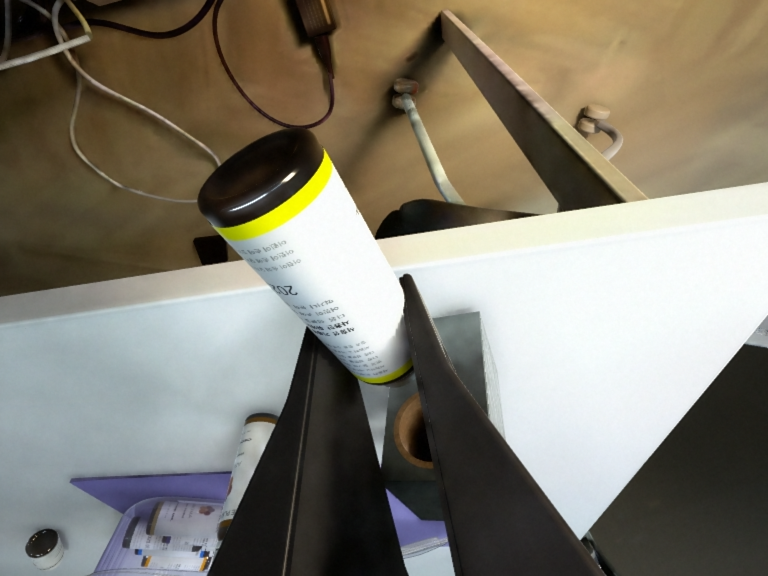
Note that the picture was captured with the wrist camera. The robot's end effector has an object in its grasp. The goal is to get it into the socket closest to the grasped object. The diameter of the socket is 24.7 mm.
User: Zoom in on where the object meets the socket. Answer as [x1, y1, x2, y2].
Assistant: [270, 130, 710, 570]
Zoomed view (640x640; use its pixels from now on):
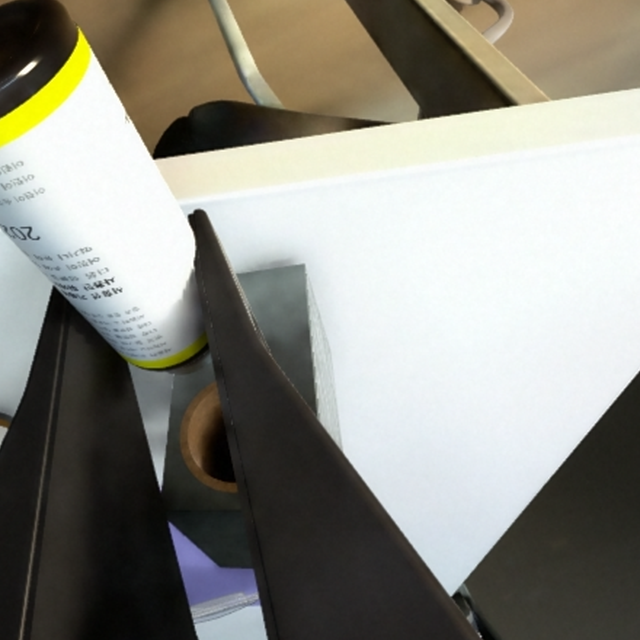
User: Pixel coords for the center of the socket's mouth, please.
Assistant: x=235, y=429
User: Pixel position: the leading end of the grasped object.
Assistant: x=186, y=338
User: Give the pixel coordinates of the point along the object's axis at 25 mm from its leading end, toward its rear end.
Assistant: x=135, y=269
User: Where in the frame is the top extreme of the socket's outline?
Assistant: x=231, y=383
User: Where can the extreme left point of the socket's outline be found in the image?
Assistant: x=187, y=437
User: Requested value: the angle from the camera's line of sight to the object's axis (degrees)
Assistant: 36.1
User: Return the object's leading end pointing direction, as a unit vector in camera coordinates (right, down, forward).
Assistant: [0.38, 0.62, 0.68]
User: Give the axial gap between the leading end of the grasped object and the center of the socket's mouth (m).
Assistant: 0.035
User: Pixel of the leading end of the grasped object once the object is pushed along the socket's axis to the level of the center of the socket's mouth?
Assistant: x=232, y=414
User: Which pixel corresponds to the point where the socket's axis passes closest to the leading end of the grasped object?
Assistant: x=188, y=355
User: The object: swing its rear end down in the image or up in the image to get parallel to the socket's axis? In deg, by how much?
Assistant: 3.4° up
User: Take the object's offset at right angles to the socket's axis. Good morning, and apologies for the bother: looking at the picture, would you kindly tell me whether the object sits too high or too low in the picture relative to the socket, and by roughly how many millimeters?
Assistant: Too high, by 4 mm
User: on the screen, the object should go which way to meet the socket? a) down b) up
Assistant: a
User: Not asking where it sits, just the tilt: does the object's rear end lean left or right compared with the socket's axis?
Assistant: left
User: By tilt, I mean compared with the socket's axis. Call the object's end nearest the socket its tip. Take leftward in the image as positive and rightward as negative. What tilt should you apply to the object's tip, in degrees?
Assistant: 1.6°
